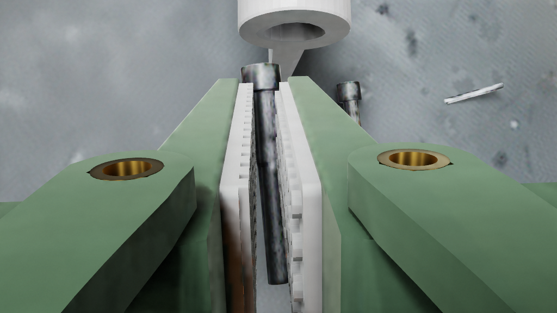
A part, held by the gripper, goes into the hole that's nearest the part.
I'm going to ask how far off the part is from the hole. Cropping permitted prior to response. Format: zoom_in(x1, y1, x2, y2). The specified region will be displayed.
zoom_in(120, 10, 380, 270)
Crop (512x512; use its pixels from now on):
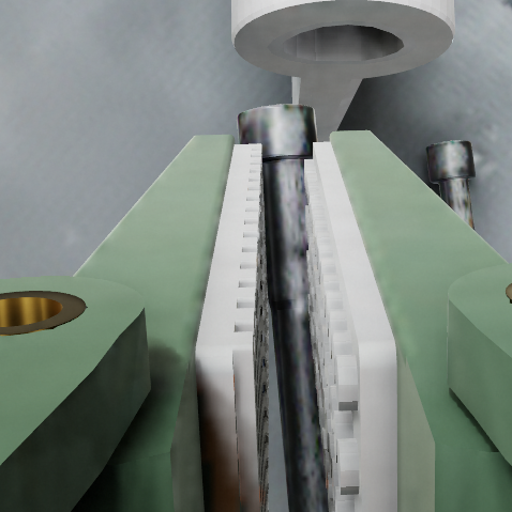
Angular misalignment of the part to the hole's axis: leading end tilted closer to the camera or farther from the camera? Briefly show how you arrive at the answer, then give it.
If it were straight, the part would be seen about 73° from end-on
It's seen about 77° from end-on
Its rear end leans 77 - 73 = 4° farther from the camera, so its leading end points closer to the camera
Answer: closer
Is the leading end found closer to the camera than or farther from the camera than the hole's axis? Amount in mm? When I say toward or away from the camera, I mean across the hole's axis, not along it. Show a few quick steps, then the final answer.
Leading end at (275, 109), hole at (343, 43)
Gap along the axis ≈ 7.9 mm
Pushed straight in, it lands at (274, 44)
Its miss has a component of 0.3 px closer to the camera
Scale that way ≈ 3.06 px/mm
Offset = 0.3 / 3.06 = 0.1 mm
Answer: 0.1 mm closer
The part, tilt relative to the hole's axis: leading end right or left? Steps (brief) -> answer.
Leading end at (275, 109)
30 mm back along its center line: (299, 363)
If it were straight, that would be at (279, 364)
The difference has a component of 20.2 px right
At about 8.72 px/mm, that's 20.2 / 8.72 = 2.3 mm
Its rear end leans asin(2.3 / 30) = 4° that way, so its leading end points left
Answer: left
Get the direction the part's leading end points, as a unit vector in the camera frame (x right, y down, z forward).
[-0.10, -0.99, 0.06]
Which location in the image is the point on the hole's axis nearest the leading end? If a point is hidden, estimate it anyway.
(344, 108)
